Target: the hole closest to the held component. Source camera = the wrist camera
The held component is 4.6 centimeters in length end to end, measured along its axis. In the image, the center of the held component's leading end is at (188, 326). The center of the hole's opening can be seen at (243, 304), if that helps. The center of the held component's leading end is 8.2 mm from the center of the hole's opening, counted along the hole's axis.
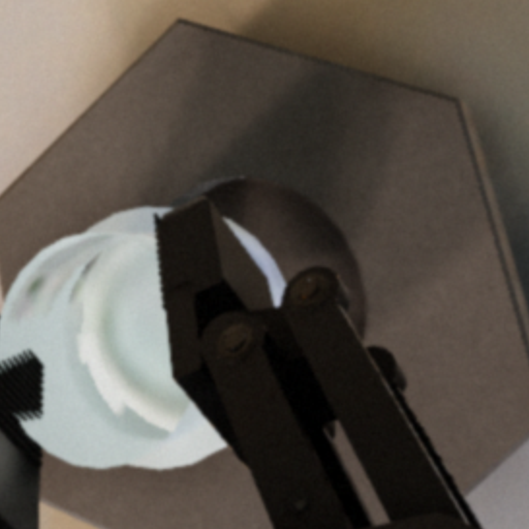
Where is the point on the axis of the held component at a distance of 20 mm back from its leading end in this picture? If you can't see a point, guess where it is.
(152, 336)
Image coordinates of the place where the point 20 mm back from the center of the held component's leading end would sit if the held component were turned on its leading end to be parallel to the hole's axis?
(155, 341)
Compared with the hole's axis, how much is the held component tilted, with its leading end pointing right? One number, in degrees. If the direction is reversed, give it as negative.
1.4
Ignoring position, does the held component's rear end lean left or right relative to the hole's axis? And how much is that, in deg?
1.4° left
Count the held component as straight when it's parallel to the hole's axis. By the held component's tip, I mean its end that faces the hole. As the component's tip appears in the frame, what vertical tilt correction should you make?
Tip tilted up
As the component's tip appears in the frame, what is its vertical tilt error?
Tip tilted down
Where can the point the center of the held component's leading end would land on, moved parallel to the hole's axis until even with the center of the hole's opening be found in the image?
(200, 320)
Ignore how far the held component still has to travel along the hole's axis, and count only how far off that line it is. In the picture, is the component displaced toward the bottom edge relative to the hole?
Yes
